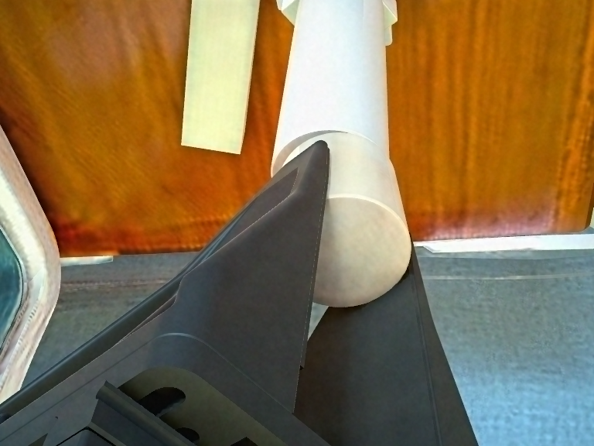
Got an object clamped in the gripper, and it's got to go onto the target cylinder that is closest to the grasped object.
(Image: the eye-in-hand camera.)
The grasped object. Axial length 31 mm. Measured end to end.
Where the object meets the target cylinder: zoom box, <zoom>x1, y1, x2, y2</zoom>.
<zoom>160, 60, 450, 350</zoom>
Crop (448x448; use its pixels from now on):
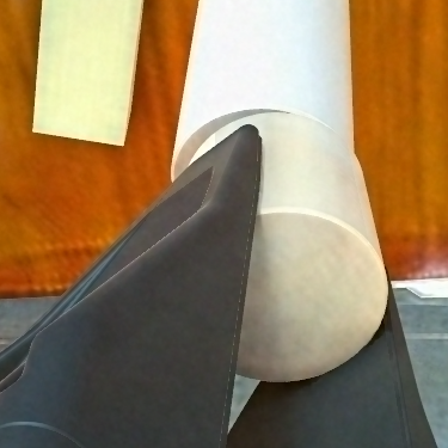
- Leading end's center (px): (273, 193)
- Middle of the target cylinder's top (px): (262, 182)
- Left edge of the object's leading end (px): (182, 192)
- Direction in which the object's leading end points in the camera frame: [0.00, -0.54, 0.84]
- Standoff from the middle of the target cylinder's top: 3 mm
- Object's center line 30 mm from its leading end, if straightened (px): (267, 329)
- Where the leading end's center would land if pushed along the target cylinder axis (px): (273, 181)
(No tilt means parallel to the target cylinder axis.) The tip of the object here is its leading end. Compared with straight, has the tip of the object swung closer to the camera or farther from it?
farther
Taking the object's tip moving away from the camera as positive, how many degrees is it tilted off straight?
11°
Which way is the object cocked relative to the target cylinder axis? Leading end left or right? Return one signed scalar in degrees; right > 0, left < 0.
-4
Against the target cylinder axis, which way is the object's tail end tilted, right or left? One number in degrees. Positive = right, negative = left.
4
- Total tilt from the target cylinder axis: 11°
